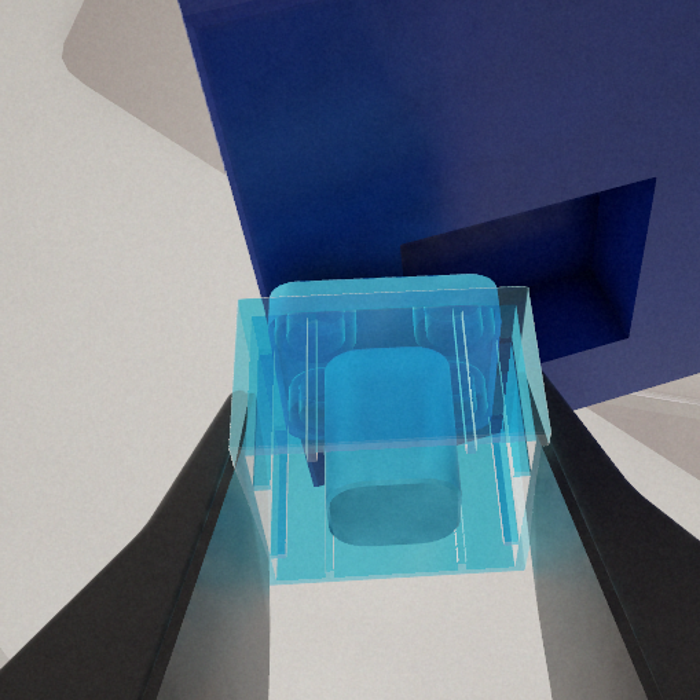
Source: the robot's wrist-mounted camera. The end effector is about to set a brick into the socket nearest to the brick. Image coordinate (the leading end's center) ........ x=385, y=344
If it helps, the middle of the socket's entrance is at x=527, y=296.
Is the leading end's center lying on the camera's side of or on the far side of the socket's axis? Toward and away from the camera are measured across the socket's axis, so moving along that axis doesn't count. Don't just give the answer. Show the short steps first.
Leading end at x=385, y=344, socket at x=527, y=296
Gap along the axis ≈ 5.8 mm
Pushed straight in, it lands at x=373, y=310
Its miss has a component of 47.8 px towards the camera
Scale that way ≈ 4.61 px/mm
Offset = 47.8 / 4.61 = 10.4 mm
Final answer: Camera's side

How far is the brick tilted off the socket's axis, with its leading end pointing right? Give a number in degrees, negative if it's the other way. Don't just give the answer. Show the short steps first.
Leading end at x=385, y=344
20 mm back along its center line: x=393, y=485
If it were straight, that would be at x=434, y=478
The difference has a component of 40.7 px left
At about 8.84 px/mm, that's 40.7 / 8.84 = 4.6 mm
Its rear end leans asin(4.6 / 20) = 13° that way, so its leading end points right
Final answer: 13

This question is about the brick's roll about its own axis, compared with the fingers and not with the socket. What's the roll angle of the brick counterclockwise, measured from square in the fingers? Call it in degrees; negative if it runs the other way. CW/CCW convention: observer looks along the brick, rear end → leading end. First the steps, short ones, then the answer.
Across its leading end, its midline runs from x=278, y=349 to x=492, y=339
Square in the fingers, that would run from x=278, y=352 to x=492, y=337
So it's rolled about 2° clockwise
Final answer: -2

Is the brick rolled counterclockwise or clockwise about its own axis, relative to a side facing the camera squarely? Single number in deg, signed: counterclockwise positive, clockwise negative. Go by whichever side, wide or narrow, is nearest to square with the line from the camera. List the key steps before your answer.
Across its leading end, its midline runs from x=278, y=349 to x=492, y=339
Square to the camera, that would run from x=278, y=350 to x=492, y=339
So it's rolled about 0°
Final answer: 0

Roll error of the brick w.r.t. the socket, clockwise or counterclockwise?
Clockwise

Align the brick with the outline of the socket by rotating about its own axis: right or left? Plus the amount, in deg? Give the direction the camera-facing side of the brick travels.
3 degrees left

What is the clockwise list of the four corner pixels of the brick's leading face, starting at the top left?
x=266, y=279, x=498, y=269, x=486, y=399, x=288, y=409

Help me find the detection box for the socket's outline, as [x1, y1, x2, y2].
[399, 176, 657, 399]

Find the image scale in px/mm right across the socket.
7.4
